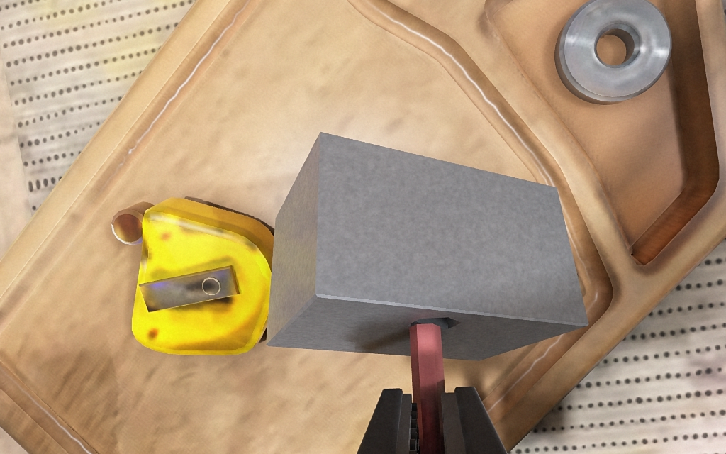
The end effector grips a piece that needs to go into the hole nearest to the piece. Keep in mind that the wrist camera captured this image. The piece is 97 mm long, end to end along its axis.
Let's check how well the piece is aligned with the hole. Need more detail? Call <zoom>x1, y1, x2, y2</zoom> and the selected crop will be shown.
<zoom>350, 284, 520, 454</zoom>
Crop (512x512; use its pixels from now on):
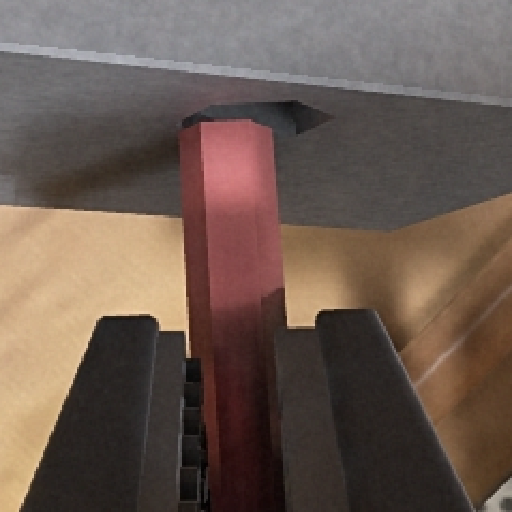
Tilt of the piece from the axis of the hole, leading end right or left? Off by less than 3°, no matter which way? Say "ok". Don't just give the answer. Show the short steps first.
Leading end at [225, 130]
20 mm back along its center line: [241, 392]
If it were straight, that would be at [245, 391]
The difference has a component of 3.4 px left
At about 13.34 px/mm, that's 3.4 / 13.34 = 0.3 mm
Its back end leans asin(0.3 / 20) = 1° that way, so its leading end points right
Answer: ok
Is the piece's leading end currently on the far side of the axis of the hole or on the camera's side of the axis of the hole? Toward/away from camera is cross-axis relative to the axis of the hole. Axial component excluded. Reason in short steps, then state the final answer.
Leading end at [225, 130], hole at [255, 120]
Gap along the axis ≈ 0.1 mm
Pushed straight in, it lands at [225, 129]
Its miss has a component of 7.1 px away from the camera
Scale that way ≈ 3.17 px/mm
Offset = 7.1 / 3.17 = 2.2 mm
Answer: far side
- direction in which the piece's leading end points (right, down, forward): [-0.01, -0.90, 0.43]
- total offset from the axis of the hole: 3.3 mm
